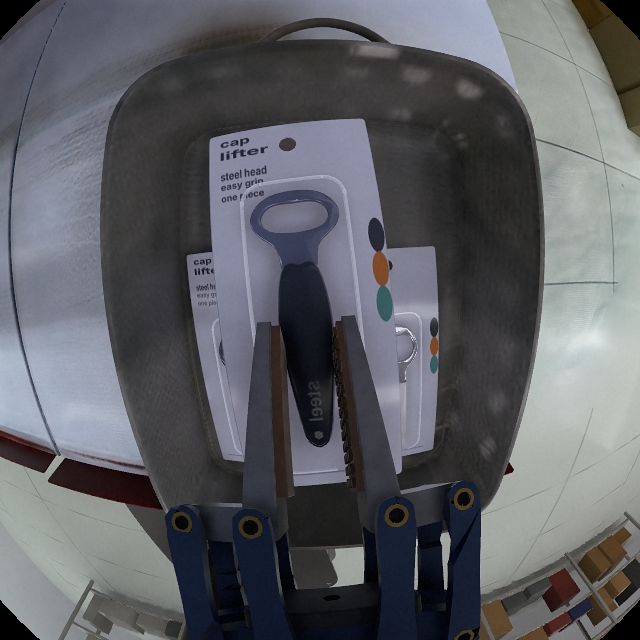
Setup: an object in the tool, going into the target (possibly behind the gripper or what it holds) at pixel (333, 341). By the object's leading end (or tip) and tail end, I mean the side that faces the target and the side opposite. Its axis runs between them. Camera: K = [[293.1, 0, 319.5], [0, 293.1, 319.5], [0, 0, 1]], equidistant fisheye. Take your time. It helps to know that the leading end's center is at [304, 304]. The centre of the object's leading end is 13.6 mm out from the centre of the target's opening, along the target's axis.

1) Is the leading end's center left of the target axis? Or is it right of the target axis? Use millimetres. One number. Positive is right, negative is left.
-12.7
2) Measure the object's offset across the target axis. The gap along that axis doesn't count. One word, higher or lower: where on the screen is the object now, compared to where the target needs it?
higher
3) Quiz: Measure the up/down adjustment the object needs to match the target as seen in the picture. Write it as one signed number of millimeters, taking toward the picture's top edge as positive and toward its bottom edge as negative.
-18.9 mm
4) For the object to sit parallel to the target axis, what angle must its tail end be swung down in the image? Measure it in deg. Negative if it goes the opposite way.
8
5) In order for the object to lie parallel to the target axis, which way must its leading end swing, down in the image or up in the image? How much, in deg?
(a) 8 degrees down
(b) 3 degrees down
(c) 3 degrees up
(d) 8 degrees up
d
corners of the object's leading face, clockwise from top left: [210, 139], [364, 119], [401, 472], [251, 486]
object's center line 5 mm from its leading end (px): [303, 304]
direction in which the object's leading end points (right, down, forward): [-0.01, -0.06, 1.00]
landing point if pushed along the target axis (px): [305, 299]
